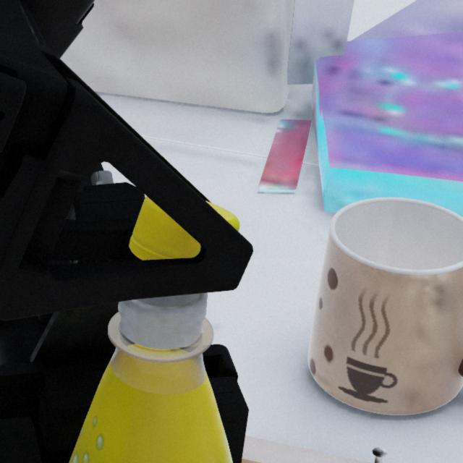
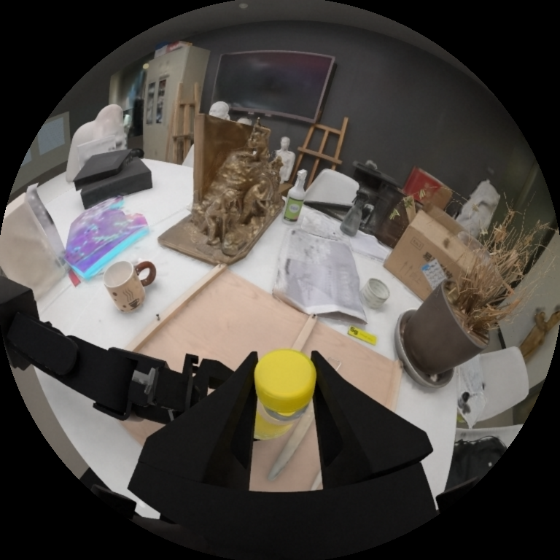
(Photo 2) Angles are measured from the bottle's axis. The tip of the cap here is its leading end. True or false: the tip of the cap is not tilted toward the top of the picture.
True
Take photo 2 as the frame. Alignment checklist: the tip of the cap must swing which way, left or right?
left
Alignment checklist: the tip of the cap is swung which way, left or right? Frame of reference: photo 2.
right
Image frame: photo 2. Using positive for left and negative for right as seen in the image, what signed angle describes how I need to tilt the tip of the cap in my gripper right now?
12°
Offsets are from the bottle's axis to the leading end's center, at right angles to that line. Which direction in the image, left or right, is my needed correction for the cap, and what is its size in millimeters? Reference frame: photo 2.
Right, 3.3 mm
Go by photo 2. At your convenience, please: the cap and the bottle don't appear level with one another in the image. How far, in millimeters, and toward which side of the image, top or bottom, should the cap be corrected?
Toward the bottom, 4.7 mm
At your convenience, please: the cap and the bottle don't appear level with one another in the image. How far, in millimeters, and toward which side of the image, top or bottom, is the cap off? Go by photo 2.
Toward the top, 4.7 mm
